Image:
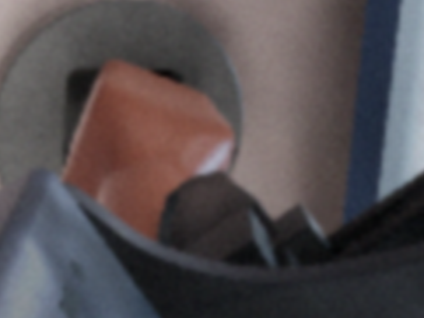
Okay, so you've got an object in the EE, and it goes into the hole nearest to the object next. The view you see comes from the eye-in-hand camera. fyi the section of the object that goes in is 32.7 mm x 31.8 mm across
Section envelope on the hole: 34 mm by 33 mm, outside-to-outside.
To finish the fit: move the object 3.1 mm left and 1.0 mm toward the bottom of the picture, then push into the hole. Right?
Not yet. Tilt the object's back end 13° right and 2° toward the top of the picture, pivoting on its leading end. Twist it 18° counterclockwise, as seen from its back end. Then make that move, and push it straight in.

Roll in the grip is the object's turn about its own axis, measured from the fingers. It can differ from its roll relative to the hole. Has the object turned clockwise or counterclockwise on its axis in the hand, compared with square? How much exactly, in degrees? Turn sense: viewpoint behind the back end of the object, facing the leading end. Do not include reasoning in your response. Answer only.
Counterclockwise, 33°

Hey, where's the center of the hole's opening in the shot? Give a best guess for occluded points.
[123, 126]

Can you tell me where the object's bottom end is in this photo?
[140, 127]

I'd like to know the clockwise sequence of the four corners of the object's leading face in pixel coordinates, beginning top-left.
[107, 54], [216, 97], [173, 199], [63, 158]

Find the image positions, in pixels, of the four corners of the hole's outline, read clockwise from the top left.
[67, 67], [184, 70], [176, 182], [59, 184]

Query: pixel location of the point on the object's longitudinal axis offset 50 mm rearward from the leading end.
[143, 190]

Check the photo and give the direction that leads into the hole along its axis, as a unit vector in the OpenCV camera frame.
[-0.31, -0.06, 0.95]

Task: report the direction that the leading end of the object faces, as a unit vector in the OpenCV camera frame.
[-0.08, -0.11, 0.99]

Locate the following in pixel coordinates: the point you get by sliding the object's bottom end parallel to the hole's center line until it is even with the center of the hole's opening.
[134, 122]

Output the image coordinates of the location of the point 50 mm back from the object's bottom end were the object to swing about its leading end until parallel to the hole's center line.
[196, 178]
